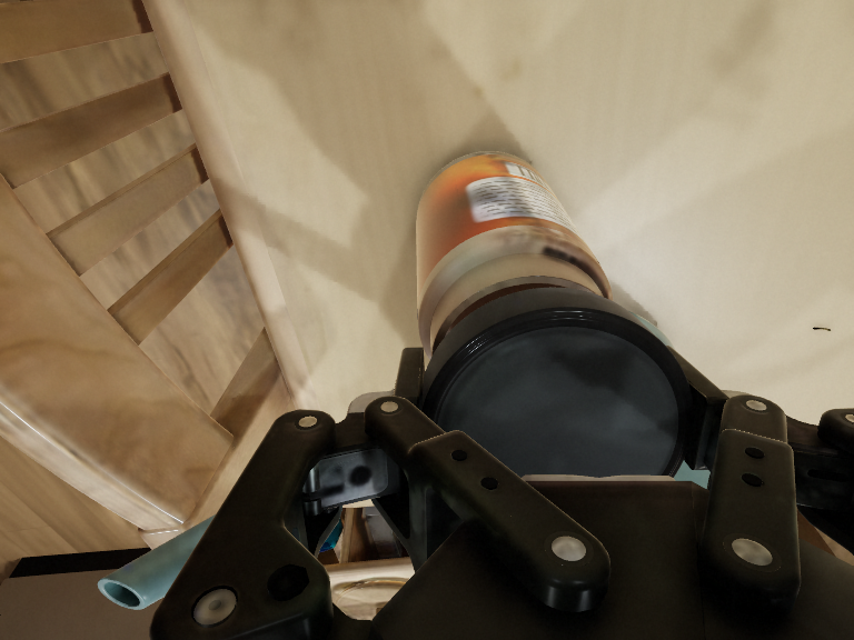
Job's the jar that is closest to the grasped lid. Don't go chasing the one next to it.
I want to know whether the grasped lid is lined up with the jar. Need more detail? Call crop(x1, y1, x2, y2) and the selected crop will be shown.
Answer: crop(330, 70, 800, 540)
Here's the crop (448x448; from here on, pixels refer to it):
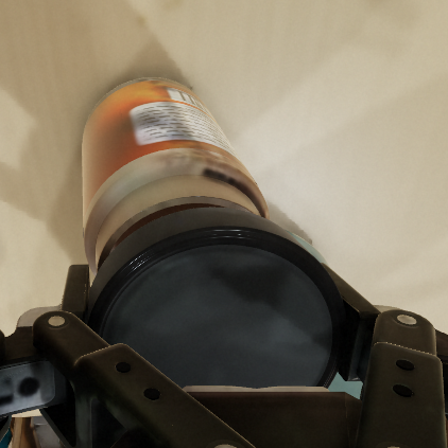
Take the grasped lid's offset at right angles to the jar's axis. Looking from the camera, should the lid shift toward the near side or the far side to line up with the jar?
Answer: Far side
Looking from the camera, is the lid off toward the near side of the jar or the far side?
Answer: Near side
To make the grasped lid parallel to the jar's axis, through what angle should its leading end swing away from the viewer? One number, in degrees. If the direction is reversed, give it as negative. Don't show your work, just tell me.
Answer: -14.5
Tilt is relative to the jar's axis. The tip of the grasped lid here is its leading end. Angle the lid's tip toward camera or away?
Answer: toward
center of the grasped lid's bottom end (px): [202, 319]
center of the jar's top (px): [185, 273]
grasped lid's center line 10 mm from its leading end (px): [209, 336]
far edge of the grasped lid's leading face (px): [230, 408]
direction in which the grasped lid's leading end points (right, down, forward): [0.01, -0.35, 0.94]
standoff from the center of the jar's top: 28.0 mm
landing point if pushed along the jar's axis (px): [185, 264]
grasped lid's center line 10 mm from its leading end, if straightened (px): [209, 342]
